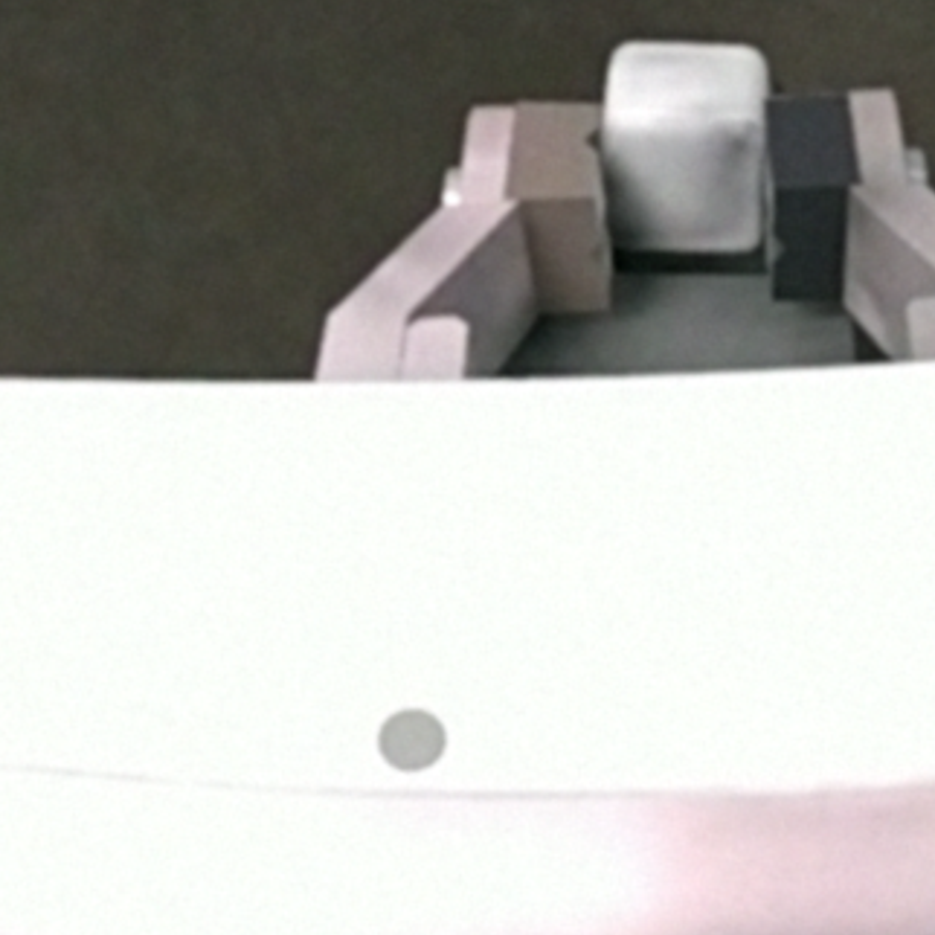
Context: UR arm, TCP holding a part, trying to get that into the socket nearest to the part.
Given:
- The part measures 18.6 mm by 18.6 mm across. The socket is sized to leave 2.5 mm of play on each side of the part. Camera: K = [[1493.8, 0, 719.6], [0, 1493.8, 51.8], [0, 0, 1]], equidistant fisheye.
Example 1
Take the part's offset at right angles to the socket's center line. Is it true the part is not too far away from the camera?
Yes
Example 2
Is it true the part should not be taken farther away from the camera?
No
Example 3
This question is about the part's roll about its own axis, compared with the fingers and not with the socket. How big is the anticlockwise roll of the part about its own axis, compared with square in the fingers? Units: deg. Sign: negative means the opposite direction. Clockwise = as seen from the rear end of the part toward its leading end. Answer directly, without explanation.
-1
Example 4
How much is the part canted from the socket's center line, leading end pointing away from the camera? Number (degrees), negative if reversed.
-10
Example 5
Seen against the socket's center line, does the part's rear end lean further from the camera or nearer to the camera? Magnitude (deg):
10° further
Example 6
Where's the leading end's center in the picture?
(683, 211)
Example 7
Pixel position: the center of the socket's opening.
(698, 205)
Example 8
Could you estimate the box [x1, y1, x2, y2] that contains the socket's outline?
[599, 139, 799, 276]
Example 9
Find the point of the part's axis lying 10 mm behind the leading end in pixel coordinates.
(686, 141)
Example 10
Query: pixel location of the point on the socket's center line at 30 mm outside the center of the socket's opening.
(708, 12)
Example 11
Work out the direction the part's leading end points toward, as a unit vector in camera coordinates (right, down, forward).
[-0.04, 0.88, 0.48]
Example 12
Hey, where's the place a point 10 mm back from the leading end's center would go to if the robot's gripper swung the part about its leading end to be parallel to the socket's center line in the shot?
(686, 150)
